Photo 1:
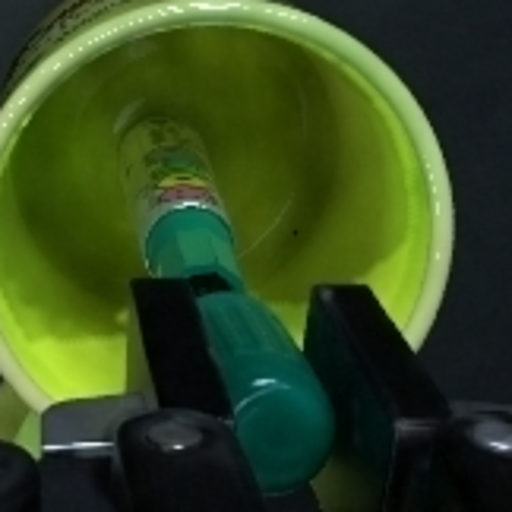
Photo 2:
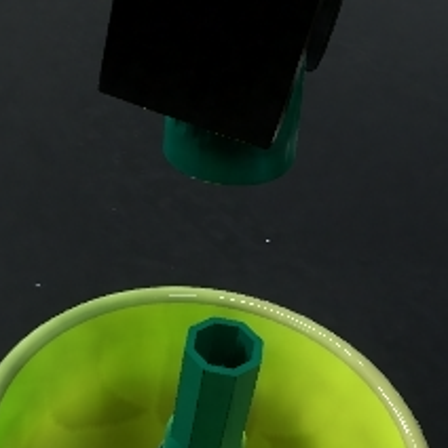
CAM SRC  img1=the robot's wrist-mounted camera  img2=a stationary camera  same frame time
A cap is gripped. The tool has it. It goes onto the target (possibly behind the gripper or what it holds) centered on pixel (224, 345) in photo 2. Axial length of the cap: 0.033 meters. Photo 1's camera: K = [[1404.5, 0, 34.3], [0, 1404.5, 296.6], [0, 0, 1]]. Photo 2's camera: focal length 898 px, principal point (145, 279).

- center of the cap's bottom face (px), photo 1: (222, 357)
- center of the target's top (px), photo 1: (206, 302)
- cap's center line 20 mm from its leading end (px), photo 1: (250, 403)
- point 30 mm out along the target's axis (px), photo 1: (228, 370)
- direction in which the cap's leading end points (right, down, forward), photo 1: [-0.03, -0.22, 0.97]
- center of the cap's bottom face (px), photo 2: (229, 152)
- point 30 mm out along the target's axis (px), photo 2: (255, 194)
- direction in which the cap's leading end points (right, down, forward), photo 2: [-0.03, 0.78, 0.62]
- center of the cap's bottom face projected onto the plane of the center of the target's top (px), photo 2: (196, 344)
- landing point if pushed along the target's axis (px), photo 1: (197, 276)

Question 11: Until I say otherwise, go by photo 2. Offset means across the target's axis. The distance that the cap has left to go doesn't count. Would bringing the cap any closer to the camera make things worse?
Yes

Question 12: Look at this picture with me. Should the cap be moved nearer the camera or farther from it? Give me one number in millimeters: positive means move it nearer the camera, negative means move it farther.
-0.9 mm

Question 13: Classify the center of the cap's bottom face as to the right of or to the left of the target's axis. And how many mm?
4.4 mm left

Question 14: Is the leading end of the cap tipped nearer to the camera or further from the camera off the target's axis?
nearer

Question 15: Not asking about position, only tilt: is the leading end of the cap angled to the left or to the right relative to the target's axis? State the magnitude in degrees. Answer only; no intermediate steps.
4° right
